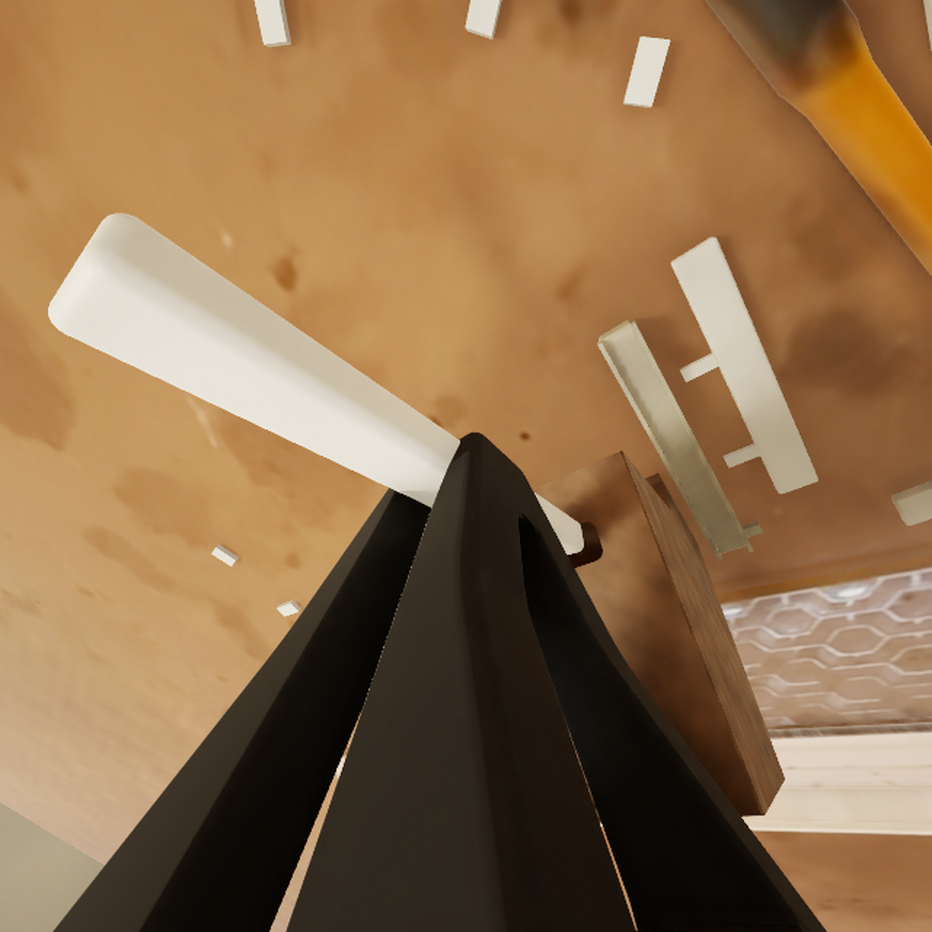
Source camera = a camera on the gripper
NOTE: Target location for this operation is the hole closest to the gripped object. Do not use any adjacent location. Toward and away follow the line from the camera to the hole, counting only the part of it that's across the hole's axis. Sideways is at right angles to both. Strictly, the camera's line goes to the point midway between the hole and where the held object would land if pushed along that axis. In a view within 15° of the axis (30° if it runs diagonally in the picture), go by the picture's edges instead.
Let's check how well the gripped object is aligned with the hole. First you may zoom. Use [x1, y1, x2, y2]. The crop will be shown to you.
[490, 480, 640, 630]
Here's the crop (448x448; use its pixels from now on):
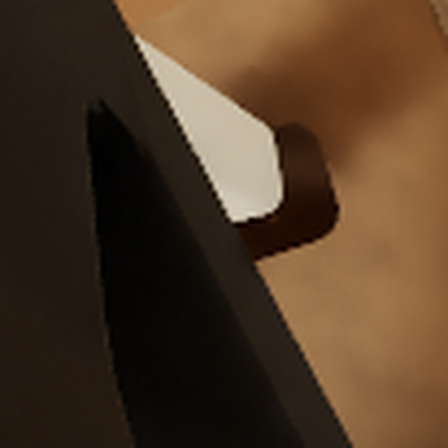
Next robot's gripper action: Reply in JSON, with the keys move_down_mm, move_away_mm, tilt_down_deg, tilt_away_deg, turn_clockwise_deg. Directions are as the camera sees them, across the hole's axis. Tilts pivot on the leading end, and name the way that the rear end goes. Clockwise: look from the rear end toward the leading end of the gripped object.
{"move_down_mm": -0.1, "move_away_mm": -2.1, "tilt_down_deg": -1, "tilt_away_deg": 0, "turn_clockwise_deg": -6}
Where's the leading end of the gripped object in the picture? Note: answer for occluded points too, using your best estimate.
(216, 184)
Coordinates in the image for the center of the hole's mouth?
(245, 200)
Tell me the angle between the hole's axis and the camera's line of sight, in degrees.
28°
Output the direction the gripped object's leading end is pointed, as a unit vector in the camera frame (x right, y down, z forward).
[0.59, 0.38, 0.71]
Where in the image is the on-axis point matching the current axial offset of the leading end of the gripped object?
(238, 196)
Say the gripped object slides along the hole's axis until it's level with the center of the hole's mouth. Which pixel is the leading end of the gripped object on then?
(223, 189)
